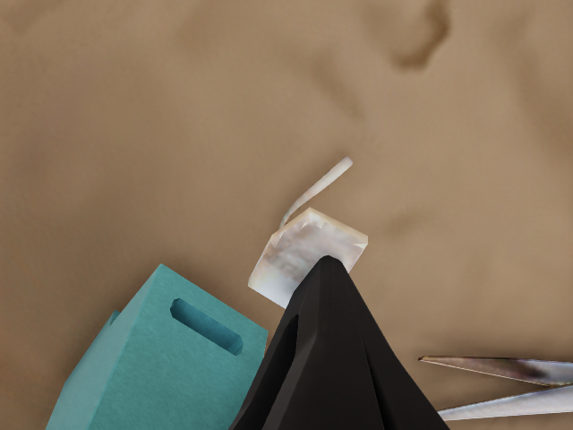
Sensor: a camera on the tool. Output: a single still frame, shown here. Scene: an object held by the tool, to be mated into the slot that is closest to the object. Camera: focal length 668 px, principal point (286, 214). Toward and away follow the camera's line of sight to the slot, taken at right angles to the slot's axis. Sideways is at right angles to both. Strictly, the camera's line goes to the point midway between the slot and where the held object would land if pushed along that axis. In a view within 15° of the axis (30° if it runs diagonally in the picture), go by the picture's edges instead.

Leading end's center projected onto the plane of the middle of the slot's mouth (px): (208, 360)
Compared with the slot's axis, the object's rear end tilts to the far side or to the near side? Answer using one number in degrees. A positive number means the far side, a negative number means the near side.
-3
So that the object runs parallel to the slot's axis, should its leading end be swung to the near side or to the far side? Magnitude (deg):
Near side, 3 degrees
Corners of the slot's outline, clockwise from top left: (175, 295), (244, 338), (239, 358), (167, 314)
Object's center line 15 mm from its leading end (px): (309, 257)
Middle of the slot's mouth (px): (207, 326)
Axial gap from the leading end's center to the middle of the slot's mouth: 26.8 mm
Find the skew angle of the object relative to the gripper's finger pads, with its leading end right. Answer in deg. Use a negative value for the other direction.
-9
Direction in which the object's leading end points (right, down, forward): [-0.59, 0.63, 0.50]
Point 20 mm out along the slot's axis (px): (250, 280)
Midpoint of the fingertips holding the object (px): (318, 272)
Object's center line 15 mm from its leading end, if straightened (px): (309, 255)
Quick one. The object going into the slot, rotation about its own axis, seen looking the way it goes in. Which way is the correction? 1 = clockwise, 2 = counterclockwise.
1
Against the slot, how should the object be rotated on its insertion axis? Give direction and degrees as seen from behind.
Clockwise 4°
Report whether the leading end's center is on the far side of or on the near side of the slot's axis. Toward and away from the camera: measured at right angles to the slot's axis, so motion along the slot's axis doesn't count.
Near side
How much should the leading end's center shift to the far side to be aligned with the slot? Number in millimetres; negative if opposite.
9.0
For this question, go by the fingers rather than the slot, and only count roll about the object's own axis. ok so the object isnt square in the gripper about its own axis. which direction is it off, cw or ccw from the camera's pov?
cw
